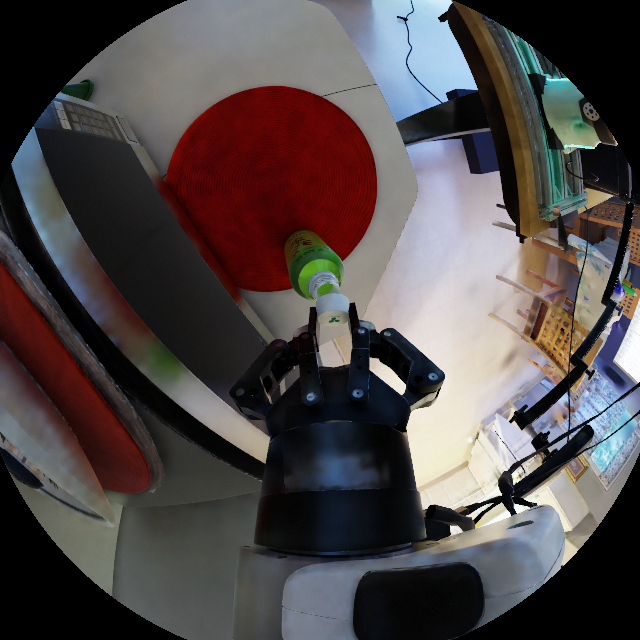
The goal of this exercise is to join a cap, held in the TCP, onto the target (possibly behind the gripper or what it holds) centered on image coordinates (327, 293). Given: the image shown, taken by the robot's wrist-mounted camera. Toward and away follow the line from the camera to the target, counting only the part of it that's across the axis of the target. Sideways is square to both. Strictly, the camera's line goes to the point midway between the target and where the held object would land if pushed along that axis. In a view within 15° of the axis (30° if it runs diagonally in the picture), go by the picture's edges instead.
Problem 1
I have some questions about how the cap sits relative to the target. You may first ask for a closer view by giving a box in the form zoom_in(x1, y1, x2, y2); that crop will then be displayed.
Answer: zoom_in(270, 260, 370, 360)
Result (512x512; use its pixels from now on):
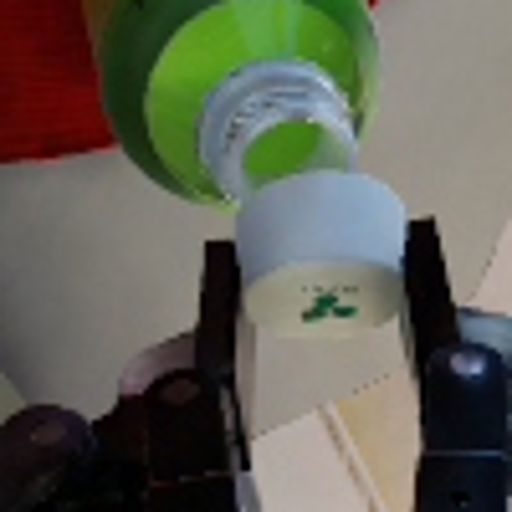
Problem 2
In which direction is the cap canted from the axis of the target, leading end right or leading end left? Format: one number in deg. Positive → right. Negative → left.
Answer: 19
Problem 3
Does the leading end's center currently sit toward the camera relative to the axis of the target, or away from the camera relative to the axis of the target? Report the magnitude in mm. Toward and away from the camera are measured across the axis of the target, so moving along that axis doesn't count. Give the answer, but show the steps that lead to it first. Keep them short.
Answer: Leading end at (319, 216), target at (293, 170)
Gap along the axis ≈ 19.4 mm
Pushed straight on, it lands at (296, 172)
Its miss has a component of 2.6 px away from the camera
Scale that way ≈ 4.75 px/mm
Offset = 2.6 / 4.75 = 0.5 mm
=> 0.5 mm away
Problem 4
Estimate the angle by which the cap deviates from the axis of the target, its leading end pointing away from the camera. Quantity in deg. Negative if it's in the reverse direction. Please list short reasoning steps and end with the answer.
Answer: Leading end at (319, 216)
10 mm back along its center line: (323, 265)
If it were straight, that would be at (332, 241)
The difference has a component of 21.9 px away from the camera
At about 5.1 px/mm, that's 21.9 / 5.1 = 4.3 mm
Its rear end leans asin(4.3 / 10) = 25° that way, so its leading end points toward the camera
=> -25
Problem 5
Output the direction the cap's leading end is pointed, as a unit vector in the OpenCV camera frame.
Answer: [-0.04, -0.88, 0.47]
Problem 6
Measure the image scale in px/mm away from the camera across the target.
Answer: 4.8
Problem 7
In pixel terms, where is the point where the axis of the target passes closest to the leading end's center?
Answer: (316, 214)
